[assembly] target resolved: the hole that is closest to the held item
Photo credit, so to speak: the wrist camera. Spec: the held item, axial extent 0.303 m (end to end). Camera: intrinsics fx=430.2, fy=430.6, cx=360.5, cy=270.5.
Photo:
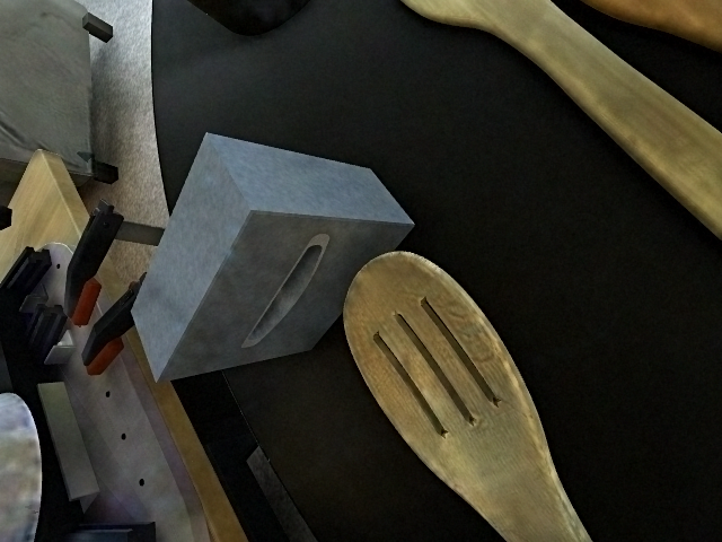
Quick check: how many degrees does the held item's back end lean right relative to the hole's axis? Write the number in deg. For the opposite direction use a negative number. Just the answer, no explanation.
0
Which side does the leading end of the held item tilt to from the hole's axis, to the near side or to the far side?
near side
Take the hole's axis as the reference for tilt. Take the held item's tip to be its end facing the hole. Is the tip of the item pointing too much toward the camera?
Yes
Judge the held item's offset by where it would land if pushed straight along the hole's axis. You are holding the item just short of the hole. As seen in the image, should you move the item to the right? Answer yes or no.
No
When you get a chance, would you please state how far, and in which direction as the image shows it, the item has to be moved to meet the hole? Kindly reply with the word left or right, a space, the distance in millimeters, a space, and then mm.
left 31.5 mm
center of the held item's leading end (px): (363, 267)
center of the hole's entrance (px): (287, 296)
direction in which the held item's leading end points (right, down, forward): [-0.53, -0.79, 0.32]
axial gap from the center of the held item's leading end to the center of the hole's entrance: 8.0 mm
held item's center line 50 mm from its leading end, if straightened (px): (437, 374)
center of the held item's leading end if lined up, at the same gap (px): (296, 311)
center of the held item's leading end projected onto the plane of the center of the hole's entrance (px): (353, 252)
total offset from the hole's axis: 31.6 mm
